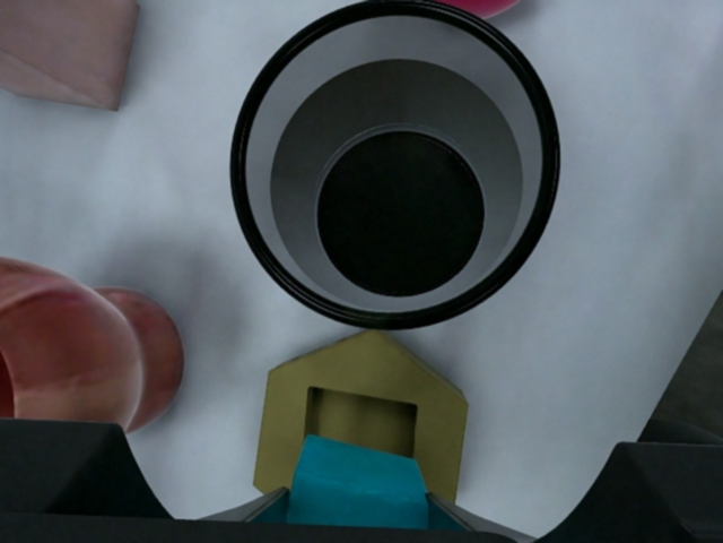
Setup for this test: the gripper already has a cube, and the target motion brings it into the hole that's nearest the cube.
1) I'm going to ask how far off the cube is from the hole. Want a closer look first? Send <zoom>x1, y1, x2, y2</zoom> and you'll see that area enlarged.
<zoom>220, 303, 460, 543</zoom>
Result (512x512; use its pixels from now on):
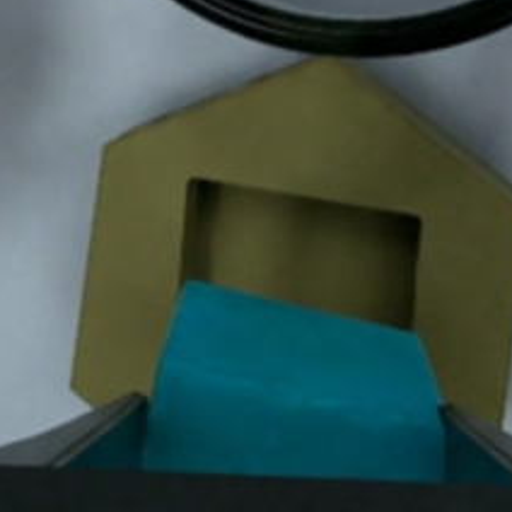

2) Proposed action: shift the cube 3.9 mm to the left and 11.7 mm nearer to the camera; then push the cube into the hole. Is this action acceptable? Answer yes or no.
No. Swing the cube's rear end 7.8 degrees to the left and 3.7 degrees further from the camera, pivoting on its leading end. Turn it 6.3 degrees anticlockwise, as seen from its rear end. Then make that move, and guide it straight in.

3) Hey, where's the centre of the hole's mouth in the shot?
x=294, y=305

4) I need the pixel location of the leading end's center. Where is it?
x=282, y=414

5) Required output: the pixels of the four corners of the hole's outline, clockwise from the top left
x=189, y=176, x=432, y=217, x=402, y=438, x=159, y=391

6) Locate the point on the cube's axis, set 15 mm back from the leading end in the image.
x=283, y=455

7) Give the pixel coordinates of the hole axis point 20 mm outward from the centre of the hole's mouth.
x=280, y=344

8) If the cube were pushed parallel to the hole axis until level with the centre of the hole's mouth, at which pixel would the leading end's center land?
x=295, y=367

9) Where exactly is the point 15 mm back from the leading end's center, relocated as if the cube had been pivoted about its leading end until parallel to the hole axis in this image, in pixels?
x=270, y=456

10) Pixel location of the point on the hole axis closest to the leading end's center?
x=280, y=344

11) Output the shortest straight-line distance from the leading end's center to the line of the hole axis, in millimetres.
12.3
